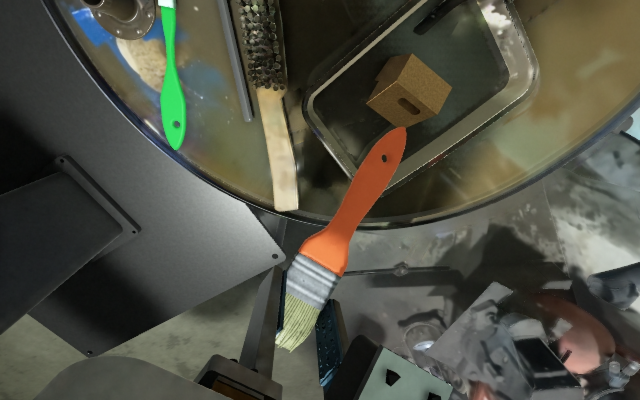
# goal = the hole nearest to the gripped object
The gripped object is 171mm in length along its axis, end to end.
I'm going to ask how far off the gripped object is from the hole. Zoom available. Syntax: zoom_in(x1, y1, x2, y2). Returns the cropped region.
zoom_in(330, 70, 460, 200)
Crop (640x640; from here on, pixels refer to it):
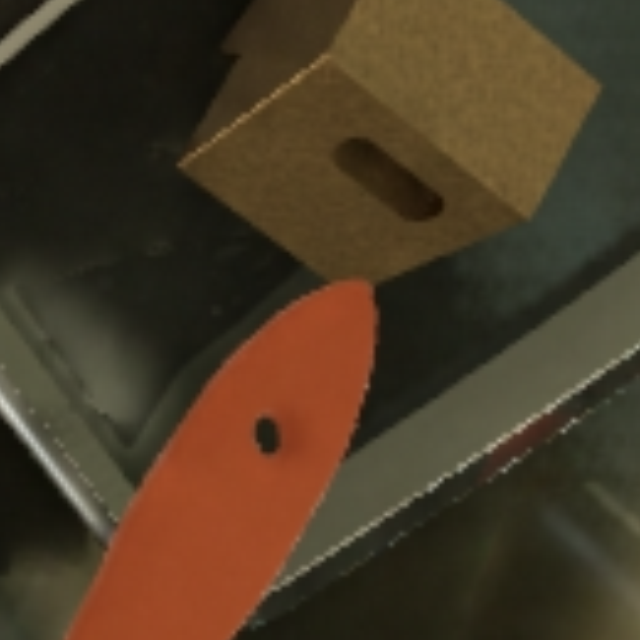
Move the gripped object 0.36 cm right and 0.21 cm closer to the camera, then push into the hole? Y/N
No. That move goes the wrong way. Tilt the gripped object's tail end 2° right and 2° closer to the camera, pivoting on its leading end. Move the gripped object 0.36 cm left and 0.21 cm closer to the camera. Then slide it straight in.
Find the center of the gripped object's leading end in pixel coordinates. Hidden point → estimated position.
(358, 285)
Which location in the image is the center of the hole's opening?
(387, 180)
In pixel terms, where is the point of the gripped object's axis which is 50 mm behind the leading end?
(180, 576)
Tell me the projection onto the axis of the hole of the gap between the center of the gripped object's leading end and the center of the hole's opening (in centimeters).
1.54 cm
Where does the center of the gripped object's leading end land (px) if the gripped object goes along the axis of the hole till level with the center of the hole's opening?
(406, 198)
